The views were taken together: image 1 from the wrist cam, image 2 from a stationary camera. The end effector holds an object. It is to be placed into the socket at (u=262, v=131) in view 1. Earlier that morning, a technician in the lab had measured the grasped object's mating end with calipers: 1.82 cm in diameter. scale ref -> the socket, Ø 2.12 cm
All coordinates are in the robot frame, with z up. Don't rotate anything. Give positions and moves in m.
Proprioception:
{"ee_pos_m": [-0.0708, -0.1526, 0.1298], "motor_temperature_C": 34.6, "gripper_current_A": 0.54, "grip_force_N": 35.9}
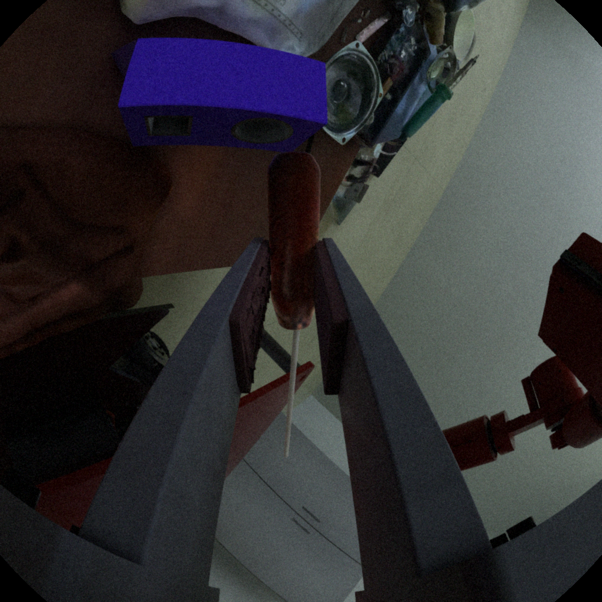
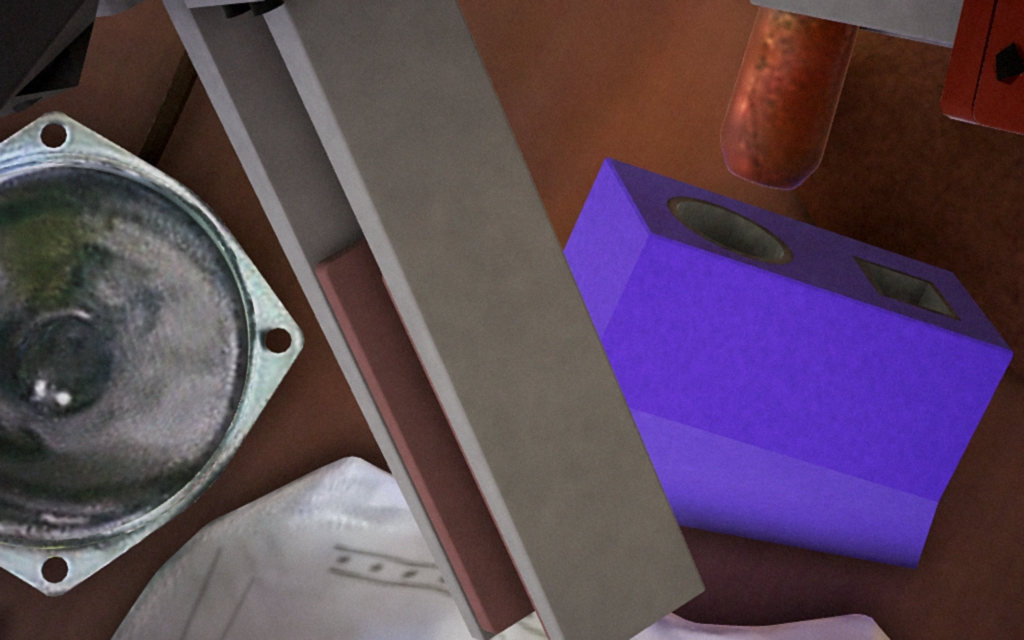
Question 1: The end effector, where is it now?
[-0.0708, -0.1526, 0.1298]
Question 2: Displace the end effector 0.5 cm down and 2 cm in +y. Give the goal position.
[-0.0708, -0.1326, 0.1248]
